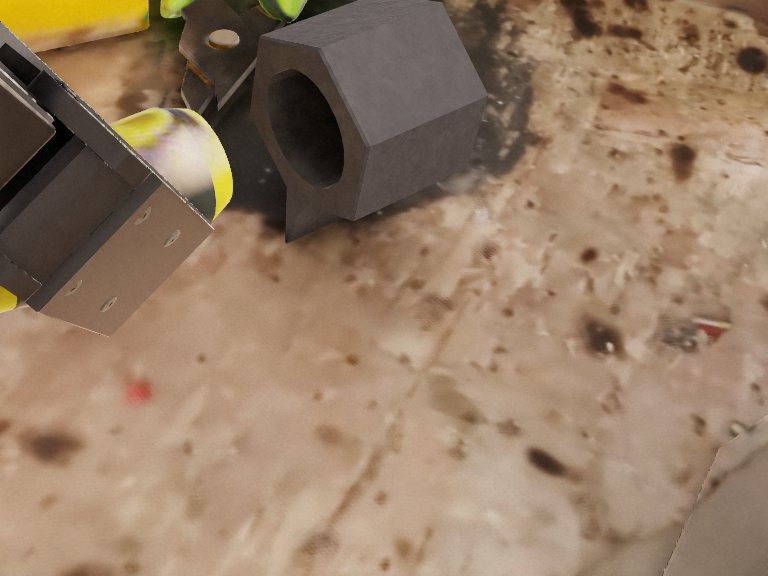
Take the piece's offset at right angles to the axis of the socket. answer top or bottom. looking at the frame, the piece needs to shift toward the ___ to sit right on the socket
bottom

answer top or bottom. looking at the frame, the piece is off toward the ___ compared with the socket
top

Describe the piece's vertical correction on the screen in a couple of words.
Move it down

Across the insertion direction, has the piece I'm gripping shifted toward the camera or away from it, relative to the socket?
It has shifted toward the camera.

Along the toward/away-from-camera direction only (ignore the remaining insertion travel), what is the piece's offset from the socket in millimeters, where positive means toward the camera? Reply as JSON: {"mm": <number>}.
{"mm": 3.6}
